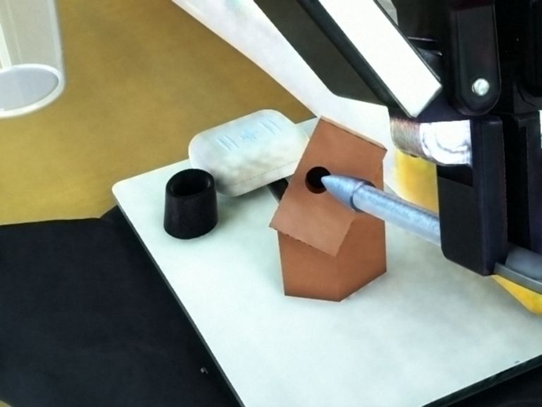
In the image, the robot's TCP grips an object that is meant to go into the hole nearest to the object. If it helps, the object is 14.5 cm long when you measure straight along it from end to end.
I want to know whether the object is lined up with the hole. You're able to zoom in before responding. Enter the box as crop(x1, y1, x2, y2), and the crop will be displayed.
crop(250, 130, 360, 240)
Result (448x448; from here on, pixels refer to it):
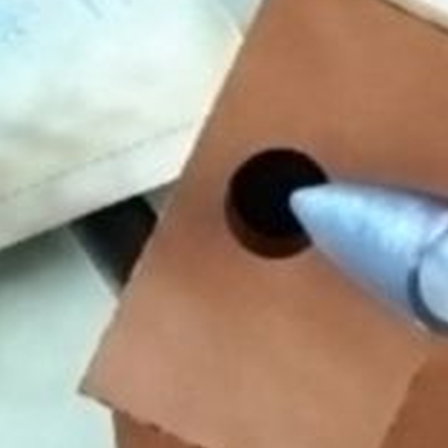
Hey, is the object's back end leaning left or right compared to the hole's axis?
Right
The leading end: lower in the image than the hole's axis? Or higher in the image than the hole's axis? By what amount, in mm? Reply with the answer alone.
0.4 mm higher
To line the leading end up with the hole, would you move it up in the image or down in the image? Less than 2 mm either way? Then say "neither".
neither
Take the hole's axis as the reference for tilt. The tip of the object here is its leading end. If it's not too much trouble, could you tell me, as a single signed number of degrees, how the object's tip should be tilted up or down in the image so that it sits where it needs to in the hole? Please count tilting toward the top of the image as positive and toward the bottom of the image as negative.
-5°
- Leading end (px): [300, 200]
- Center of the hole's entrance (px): [278, 203]
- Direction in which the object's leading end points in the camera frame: [-0.37, -0.20, 0.91]
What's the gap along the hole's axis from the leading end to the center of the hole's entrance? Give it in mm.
Can't tell exactly from nearly end-on: probably 0 to 11 mm. A look from the side would help.
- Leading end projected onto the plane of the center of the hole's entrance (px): [300, 198]
